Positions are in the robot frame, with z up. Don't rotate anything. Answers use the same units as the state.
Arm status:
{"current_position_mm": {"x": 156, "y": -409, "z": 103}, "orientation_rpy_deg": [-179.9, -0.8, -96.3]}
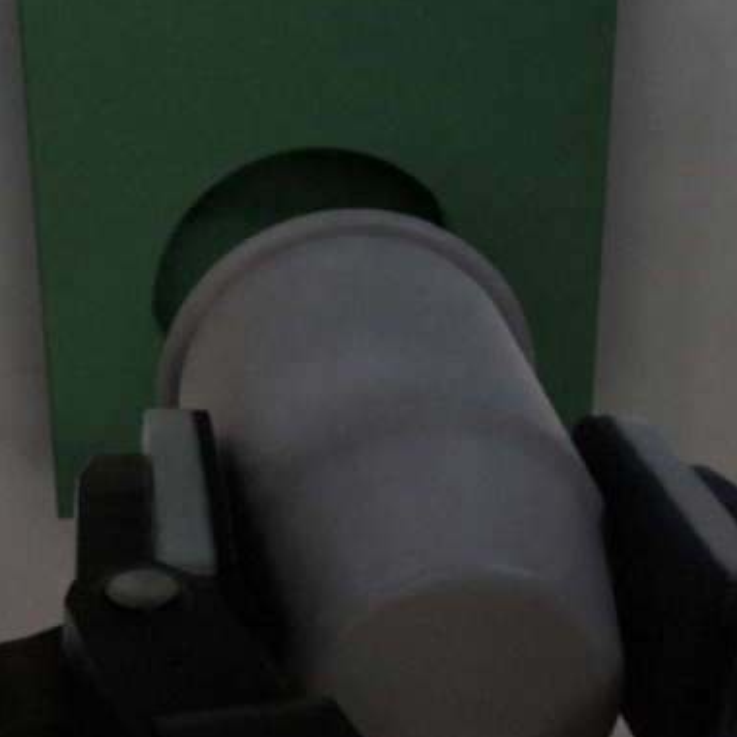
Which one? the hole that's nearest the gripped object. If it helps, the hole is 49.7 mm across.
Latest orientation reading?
[-179.9, -0.8, -96.3]
